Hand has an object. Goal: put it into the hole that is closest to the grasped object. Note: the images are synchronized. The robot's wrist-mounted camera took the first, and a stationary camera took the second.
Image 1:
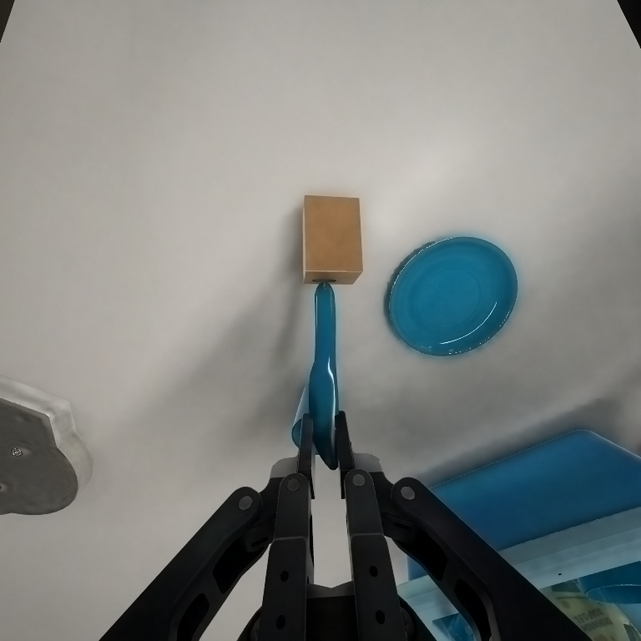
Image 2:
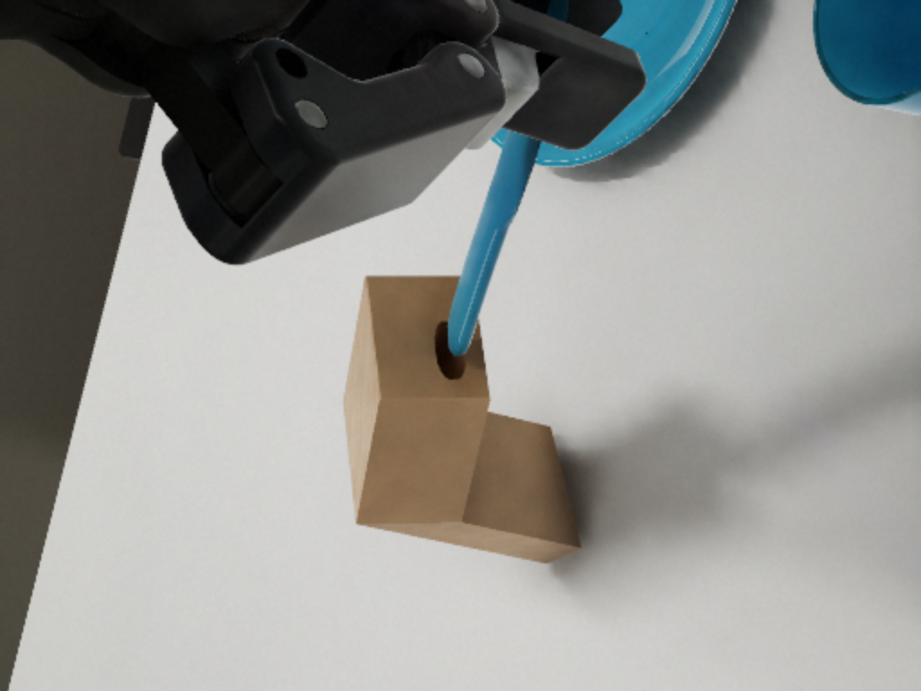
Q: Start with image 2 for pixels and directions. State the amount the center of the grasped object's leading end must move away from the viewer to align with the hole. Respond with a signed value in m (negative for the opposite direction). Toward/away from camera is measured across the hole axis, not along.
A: -0.0004
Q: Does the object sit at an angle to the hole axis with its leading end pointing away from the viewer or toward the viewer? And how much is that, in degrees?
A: 1 degree toward
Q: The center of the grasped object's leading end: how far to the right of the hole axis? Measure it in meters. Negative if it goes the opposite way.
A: 0.0006
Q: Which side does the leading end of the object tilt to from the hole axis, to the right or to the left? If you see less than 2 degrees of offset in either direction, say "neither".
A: left
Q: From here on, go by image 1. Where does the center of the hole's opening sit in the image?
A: (324, 280)
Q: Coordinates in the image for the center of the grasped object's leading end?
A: (324, 282)
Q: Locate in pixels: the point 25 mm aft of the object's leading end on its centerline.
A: (324, 324)
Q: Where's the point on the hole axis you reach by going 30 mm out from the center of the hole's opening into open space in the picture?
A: (325, 331)
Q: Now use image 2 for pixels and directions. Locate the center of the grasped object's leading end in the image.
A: (453, 347)
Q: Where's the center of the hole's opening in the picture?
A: (450, 350)
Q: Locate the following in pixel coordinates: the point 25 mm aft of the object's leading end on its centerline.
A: (479, 269)
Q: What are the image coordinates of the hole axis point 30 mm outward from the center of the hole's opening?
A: (470, 255)
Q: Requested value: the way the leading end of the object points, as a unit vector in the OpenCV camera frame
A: [-0.19, 0.59, 0.78]
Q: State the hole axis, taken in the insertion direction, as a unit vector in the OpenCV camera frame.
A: [-0.13, 0.60, 0.79]
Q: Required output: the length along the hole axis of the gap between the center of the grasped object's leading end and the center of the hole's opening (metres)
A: 0.0008
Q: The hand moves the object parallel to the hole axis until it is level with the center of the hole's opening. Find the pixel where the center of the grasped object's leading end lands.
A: (453, 349)
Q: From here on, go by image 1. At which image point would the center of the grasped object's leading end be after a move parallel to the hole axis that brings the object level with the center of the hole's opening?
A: (324, 281)
